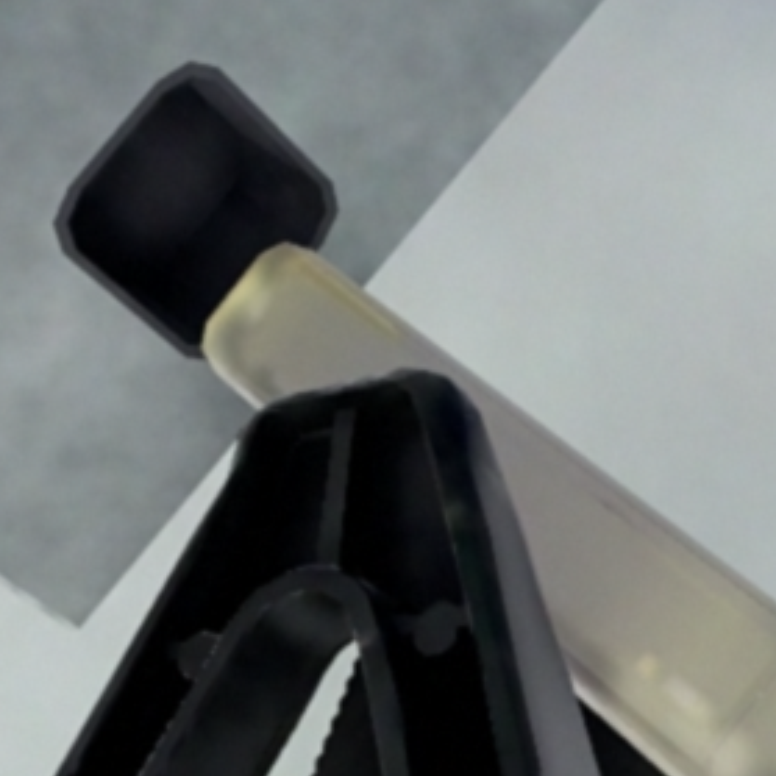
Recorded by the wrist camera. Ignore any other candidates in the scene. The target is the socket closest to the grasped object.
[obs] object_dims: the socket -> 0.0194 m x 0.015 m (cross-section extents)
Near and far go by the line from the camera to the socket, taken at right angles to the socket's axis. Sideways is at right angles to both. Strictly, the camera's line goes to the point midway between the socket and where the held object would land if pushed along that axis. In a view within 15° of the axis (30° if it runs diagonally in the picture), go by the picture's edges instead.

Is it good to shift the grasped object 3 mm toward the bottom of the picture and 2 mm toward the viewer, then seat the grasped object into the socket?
Not yet. That move goes the wrong way. Twist the grasped object 3.5° clockwise, as seen from its rear end. Move the grasped object 3 mm toward the top of the picture and 2 mm toward the viewer. Then guide it straight in.
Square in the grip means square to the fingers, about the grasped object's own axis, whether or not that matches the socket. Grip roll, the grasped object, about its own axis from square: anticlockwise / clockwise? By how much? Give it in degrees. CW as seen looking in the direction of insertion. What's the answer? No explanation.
0.8° clockwise
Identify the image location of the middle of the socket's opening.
(201, 216)
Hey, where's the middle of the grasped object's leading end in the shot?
(287, 328)
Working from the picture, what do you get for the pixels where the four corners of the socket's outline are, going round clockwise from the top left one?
(192, 57), (341, 206), (210, 364), (49, 227)
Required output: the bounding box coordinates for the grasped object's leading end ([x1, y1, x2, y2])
[179, 223, 388, 426]
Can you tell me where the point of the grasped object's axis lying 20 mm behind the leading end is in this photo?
(466, 475)
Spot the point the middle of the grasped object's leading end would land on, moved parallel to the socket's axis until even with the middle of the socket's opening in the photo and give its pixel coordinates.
(197, 260)
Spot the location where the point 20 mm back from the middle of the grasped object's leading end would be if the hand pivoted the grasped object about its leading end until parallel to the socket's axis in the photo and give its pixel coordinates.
(474, 470)
